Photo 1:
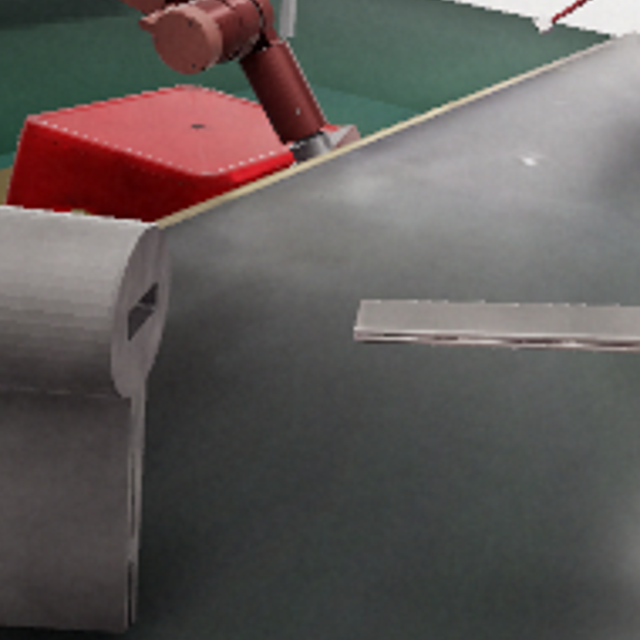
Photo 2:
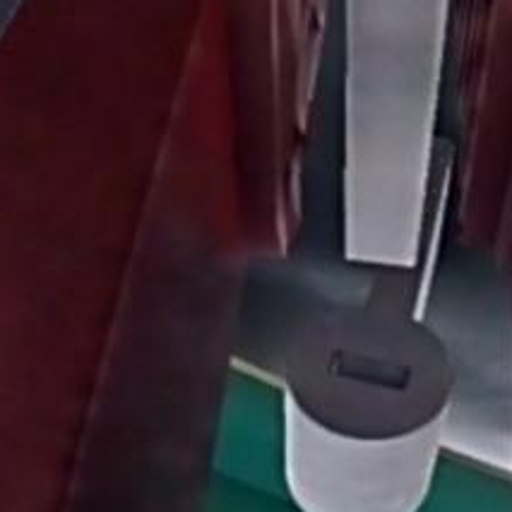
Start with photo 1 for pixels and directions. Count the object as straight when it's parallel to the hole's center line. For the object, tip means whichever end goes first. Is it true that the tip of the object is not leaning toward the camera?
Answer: Yes
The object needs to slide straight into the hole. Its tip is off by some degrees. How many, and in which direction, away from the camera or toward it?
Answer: 2 degrees, away from the camera.
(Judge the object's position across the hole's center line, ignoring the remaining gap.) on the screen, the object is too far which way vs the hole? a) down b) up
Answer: b
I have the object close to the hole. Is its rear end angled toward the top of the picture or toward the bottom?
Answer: Top
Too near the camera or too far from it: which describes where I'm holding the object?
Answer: Too near the camera.
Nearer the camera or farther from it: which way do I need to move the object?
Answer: Farther from it.
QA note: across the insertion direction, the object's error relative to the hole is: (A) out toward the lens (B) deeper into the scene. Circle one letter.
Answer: A
